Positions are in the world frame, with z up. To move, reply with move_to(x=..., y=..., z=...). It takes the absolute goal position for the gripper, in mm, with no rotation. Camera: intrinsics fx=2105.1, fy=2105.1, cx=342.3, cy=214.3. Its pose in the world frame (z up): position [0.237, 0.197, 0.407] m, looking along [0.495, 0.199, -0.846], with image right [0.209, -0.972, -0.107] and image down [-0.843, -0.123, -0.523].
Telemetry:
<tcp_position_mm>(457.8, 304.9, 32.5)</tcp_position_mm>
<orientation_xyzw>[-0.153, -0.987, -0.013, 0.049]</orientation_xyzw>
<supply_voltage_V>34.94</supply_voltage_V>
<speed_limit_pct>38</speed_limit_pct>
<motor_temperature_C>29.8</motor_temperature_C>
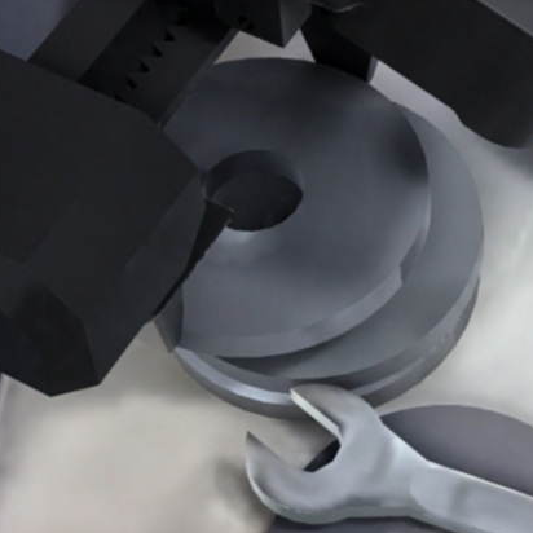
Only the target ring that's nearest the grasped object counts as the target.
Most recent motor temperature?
29.8 C
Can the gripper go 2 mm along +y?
move_to(x=457.8, y=306.9, z=32.5)
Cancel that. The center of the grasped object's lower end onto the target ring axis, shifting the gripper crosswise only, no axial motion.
move_to(x=463.9, y=295.6, z=32.5)
